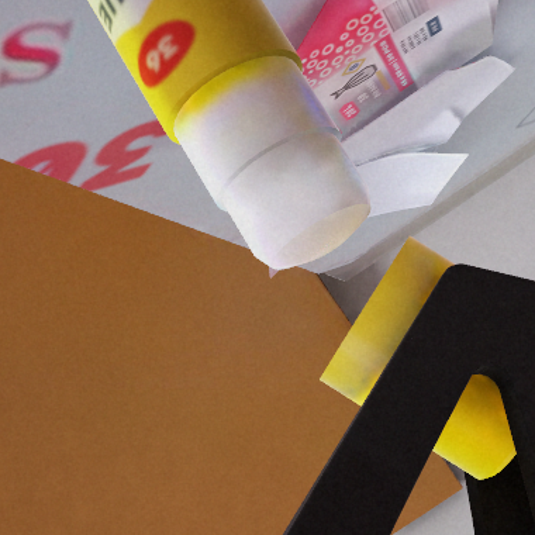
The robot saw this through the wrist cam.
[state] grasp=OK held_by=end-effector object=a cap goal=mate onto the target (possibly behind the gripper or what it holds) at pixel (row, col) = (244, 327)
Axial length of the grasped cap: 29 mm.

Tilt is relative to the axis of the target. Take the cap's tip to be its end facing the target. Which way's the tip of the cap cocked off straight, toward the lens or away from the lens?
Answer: Toward

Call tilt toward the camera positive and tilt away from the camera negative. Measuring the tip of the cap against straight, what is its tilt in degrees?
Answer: +9°

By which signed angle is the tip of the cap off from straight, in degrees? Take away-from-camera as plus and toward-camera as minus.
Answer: -9°

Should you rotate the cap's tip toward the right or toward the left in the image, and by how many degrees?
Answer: Toward the right, 26°

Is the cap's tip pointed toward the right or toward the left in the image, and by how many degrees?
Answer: Toward the left, 26°
